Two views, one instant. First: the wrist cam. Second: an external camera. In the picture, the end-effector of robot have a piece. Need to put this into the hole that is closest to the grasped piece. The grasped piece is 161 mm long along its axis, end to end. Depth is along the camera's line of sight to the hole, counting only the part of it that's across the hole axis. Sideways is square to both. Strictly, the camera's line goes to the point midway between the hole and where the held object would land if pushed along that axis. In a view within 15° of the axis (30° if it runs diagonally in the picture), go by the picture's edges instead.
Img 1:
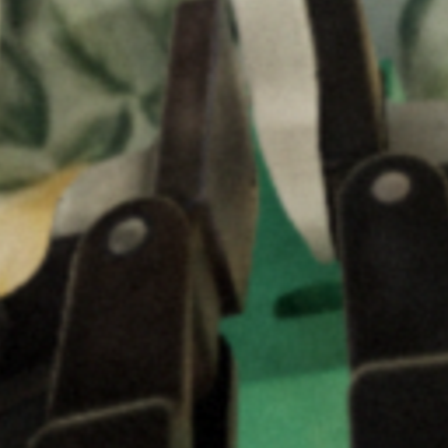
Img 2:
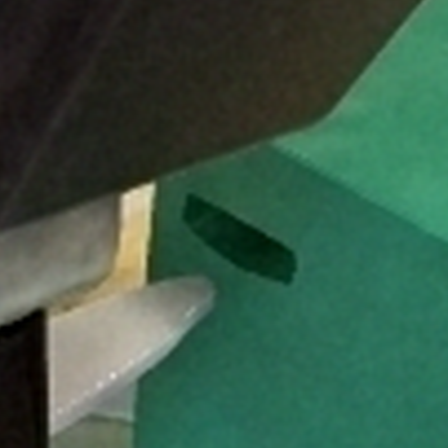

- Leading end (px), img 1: [328, 256]
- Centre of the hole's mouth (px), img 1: [317, 298]
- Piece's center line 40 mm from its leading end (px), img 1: [277, 48]
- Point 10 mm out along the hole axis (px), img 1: [298, 251]
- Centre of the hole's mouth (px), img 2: [237, 242]
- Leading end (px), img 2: [207, 288]
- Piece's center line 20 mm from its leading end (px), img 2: [54, 373]
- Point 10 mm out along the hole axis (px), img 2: [171, 284]
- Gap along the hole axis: 2 mm
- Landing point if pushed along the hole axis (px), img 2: [217, 281]
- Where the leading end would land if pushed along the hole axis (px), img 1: [331, 264]

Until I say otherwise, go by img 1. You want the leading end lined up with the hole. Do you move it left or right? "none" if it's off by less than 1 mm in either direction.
Left

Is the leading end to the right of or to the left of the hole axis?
Right

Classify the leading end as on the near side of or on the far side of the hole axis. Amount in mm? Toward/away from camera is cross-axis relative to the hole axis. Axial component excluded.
Far side, 5 mm

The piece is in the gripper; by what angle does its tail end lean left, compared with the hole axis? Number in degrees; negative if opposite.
-7

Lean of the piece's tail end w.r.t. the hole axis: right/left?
Right

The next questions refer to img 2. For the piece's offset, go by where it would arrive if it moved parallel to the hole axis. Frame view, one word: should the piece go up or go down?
up
